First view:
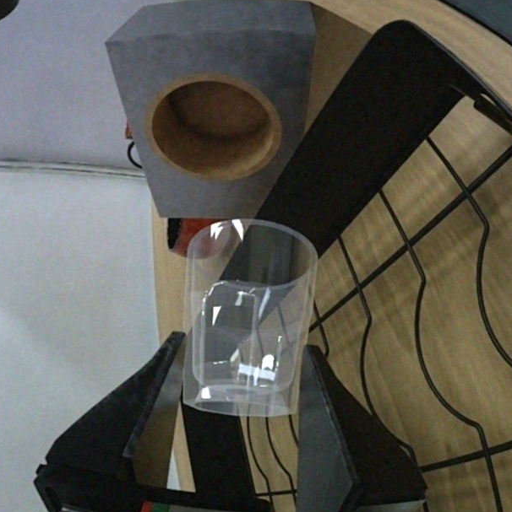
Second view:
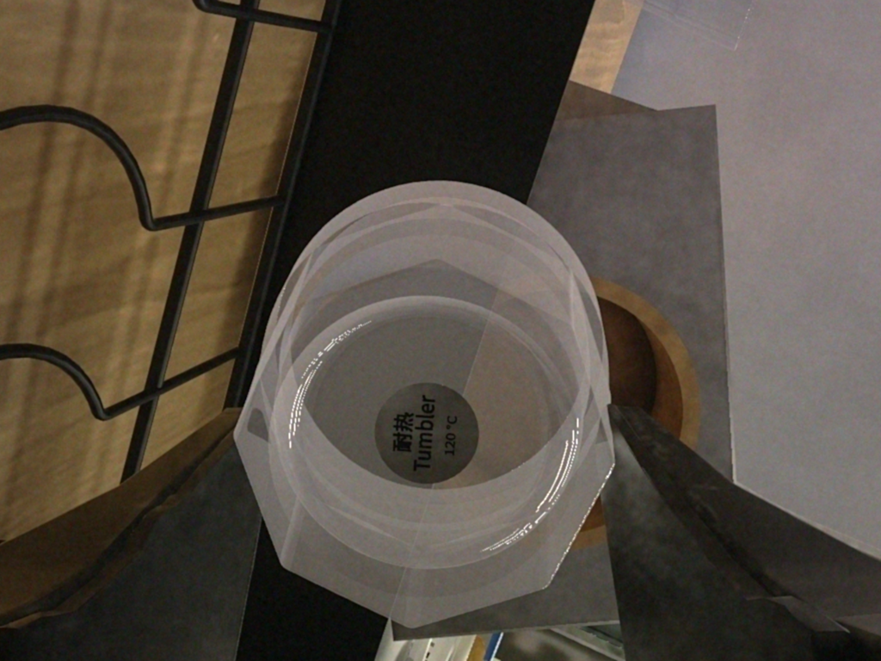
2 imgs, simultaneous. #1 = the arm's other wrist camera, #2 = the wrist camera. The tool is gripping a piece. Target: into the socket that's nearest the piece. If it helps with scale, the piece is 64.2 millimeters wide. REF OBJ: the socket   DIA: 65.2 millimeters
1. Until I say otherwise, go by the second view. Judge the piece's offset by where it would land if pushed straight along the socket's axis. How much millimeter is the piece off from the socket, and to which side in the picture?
28.5 mm to the left
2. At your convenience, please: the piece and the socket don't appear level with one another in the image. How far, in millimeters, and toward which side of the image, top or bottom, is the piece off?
Toward the top, 29.2 mm
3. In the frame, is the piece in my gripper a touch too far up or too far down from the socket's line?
up
